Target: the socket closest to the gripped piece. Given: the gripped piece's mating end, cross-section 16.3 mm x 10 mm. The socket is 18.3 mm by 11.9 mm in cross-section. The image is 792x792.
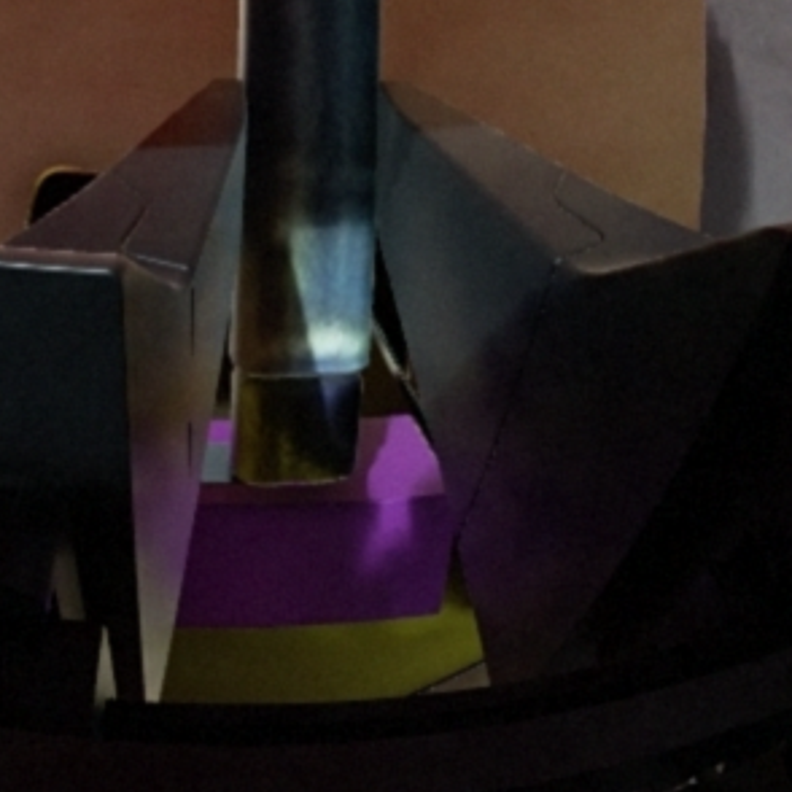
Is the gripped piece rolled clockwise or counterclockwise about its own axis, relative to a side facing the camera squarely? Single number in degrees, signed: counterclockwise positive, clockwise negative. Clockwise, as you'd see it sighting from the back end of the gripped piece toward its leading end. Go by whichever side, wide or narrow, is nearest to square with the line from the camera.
11

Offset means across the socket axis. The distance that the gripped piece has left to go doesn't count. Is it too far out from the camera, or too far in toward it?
Too far in toward the camera, 9.9 mm.

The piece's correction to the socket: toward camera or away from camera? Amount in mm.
Away from camera, 9.9 mm.

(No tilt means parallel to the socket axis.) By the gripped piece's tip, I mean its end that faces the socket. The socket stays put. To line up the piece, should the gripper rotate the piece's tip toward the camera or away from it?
Rotate the tip 3° away from the camera.
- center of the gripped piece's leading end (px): x=291, y=472
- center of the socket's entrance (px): x=241, y=462
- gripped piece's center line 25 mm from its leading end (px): x=301, y=301
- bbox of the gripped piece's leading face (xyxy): [229, 455, 354, 490]
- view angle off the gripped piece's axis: 64 degrees

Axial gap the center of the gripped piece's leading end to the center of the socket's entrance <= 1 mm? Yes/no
no
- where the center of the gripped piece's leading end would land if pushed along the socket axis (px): x=289, y=497
